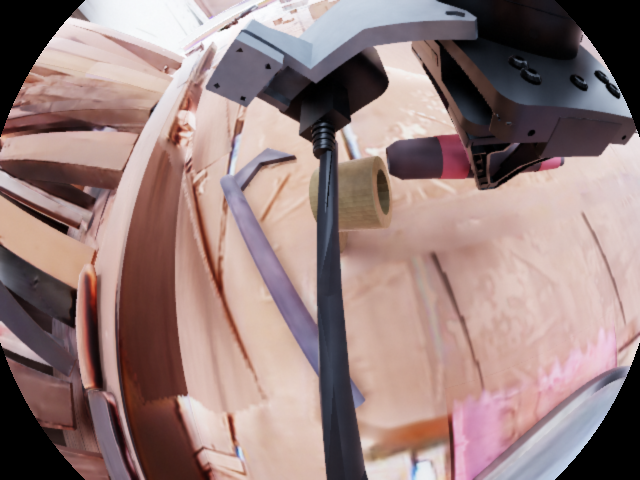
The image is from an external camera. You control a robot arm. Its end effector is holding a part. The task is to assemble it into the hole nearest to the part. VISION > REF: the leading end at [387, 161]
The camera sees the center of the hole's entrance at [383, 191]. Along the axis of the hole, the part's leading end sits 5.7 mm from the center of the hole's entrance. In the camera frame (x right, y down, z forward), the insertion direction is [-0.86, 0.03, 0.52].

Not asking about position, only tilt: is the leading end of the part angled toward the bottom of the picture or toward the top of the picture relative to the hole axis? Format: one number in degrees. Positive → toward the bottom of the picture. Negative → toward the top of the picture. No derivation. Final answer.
-2
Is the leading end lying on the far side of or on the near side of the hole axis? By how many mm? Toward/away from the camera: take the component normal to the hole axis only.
Unclear from this view: probably between 8.0 mm to the near side and 2.0 mm to the far side. I'd look again from closer, or from another side.
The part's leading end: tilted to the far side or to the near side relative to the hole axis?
Near side
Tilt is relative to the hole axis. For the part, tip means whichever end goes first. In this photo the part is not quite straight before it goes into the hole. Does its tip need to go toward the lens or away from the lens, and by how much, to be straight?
Away from the lens, 17°
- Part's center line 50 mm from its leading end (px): [465, 156]
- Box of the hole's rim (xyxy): [376, 169, 389, 214]
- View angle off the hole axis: 76 degrees
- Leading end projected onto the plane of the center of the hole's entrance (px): [378, 162]
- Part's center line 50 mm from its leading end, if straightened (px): [471, 151]
